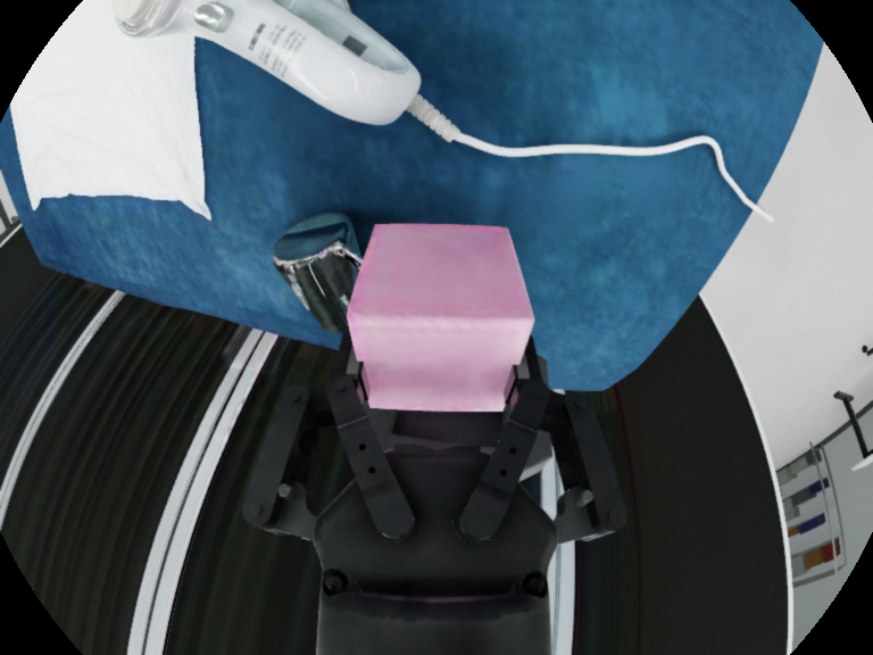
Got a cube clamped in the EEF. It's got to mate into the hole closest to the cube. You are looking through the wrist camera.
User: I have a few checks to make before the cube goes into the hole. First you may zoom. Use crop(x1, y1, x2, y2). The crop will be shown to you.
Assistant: crop(300, 240, 590, 530)
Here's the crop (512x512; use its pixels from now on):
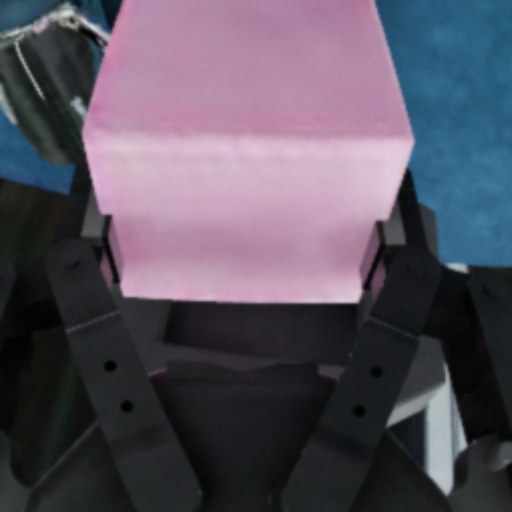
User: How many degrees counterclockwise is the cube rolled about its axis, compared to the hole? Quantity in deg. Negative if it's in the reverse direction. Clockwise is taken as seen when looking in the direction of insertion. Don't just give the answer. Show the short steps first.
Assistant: Across its leading end, its midline runs from (136, 207) to (347, 213)
Matched to the hole, that would run from (138, 197) to (348, 223)
So it's rolled about 7° counterclockwise
So: 7
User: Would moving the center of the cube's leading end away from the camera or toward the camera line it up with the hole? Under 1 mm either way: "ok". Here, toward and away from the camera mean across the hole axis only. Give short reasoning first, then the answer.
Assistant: Leading end at (242, 211), hole at (269, 271)
Gap along the axis ≈ 30.8 mm
Pushed straight in, it lands at (239, 261)
Its miss has a component of 7.3 px away from the camera
Scale that way ≈ 2.3 px/mm
Offset = 7.3 / 2.3 = 3.2 mm
So: Toward
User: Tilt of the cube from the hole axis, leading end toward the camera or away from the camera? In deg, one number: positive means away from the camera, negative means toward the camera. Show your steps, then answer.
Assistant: If it were straight, the cube would be seen about 37° from end-on
It's seen about 38° from end-on
Its back end leans 38 - 37 = 1° away from the camera, so its leading end points toward the camera
So: -1
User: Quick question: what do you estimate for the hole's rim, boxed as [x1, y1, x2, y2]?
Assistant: [155, 187, 365, 368]
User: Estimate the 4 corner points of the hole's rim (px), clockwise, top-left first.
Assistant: (192, 187), (365, 208), (362, 368), (155, 342)
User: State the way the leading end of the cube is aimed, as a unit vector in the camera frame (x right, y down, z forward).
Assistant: [-0.03, 0.68, 0.73]
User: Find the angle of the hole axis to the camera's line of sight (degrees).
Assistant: 32 degrees
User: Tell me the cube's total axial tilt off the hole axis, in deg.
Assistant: 0 degrees
